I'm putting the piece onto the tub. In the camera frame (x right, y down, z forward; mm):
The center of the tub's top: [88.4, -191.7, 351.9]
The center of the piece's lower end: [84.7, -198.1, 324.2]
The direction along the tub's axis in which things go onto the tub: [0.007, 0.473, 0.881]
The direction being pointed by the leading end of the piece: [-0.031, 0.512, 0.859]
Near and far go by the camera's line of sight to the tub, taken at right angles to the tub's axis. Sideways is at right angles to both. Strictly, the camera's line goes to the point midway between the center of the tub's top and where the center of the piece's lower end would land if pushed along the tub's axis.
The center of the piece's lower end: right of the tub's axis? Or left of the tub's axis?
left

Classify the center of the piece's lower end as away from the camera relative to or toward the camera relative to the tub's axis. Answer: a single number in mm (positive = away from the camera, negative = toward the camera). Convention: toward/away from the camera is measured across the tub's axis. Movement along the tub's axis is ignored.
-8.1

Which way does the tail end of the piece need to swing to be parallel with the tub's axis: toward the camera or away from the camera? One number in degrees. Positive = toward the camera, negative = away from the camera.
3

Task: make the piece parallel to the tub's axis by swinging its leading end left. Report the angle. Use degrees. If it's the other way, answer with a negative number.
-1
